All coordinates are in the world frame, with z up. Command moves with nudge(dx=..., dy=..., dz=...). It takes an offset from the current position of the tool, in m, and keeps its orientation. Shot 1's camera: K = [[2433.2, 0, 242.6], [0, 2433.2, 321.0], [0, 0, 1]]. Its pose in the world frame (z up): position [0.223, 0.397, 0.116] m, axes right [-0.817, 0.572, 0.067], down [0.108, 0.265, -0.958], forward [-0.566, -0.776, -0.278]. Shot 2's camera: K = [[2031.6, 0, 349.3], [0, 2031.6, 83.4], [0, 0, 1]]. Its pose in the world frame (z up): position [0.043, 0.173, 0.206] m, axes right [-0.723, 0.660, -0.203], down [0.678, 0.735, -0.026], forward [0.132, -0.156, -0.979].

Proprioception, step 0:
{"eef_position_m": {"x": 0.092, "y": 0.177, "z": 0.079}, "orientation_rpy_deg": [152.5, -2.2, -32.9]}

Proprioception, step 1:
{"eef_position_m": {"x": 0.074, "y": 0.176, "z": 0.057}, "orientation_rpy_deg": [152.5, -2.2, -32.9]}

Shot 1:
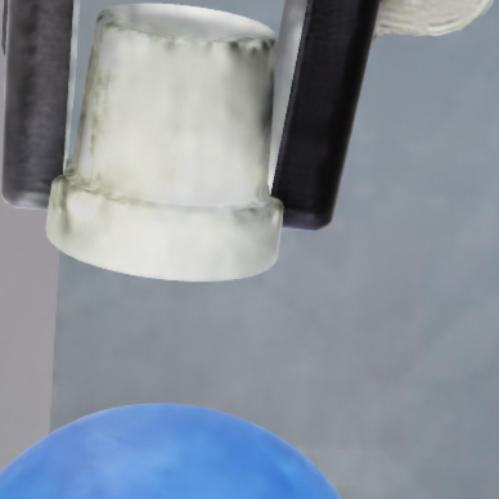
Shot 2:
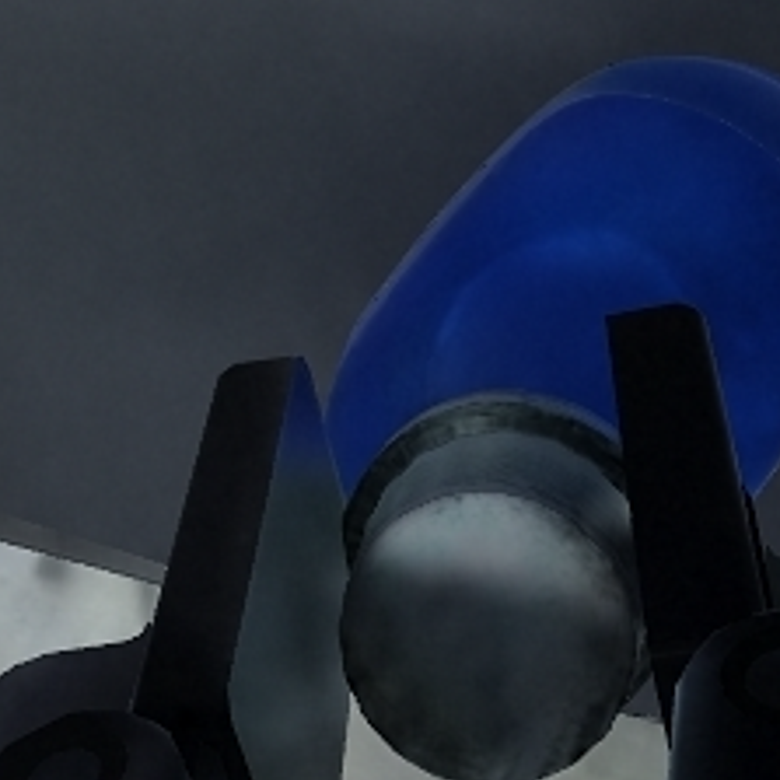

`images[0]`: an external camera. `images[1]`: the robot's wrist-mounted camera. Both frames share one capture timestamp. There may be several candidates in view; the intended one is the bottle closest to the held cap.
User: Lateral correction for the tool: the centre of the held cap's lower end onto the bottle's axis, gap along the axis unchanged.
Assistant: nudge(dx=-0.005, dy=-0.005, dz=0.000)

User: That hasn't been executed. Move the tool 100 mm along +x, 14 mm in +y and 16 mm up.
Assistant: nudge(dx=0.100, dy=0.014, dz=0.016)
